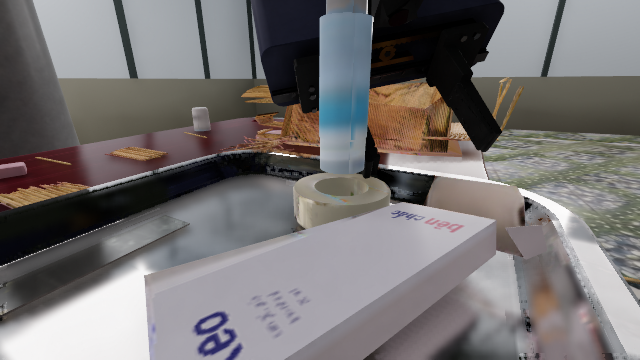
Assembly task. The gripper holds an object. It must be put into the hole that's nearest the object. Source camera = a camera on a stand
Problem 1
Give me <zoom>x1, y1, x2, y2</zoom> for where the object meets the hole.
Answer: <zoom>180, 0, 460, 280</zoom>
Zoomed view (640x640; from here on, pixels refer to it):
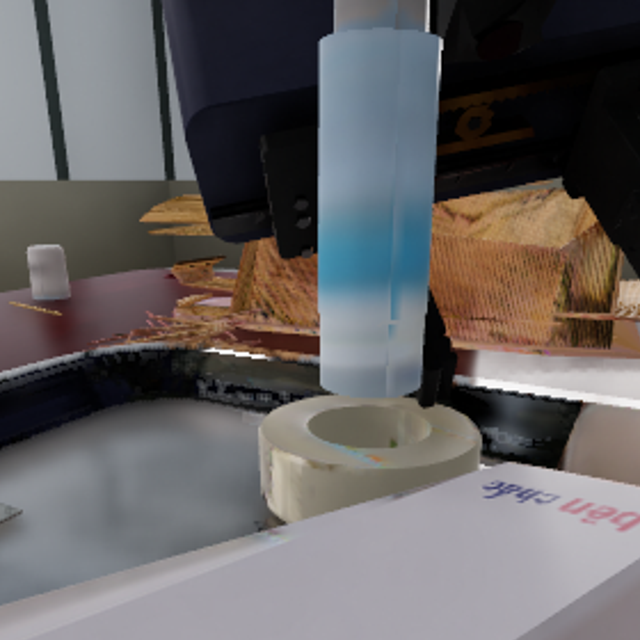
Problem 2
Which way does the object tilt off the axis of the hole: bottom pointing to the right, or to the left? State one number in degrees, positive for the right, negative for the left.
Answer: 0
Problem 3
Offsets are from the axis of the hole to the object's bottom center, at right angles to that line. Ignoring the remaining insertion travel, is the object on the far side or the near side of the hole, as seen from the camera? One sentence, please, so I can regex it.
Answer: It is on the near side.
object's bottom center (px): x=370, y=382
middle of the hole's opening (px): x=368, y=425
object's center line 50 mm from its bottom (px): x=378, y=122
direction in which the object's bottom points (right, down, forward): [0.00, 0.94, 0.33]
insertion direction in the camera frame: [0.00, 0.94, 0.34]
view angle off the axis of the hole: 69 deg
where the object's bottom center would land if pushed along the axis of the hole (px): x=369, y=433
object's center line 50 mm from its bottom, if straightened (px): x=376, y=122
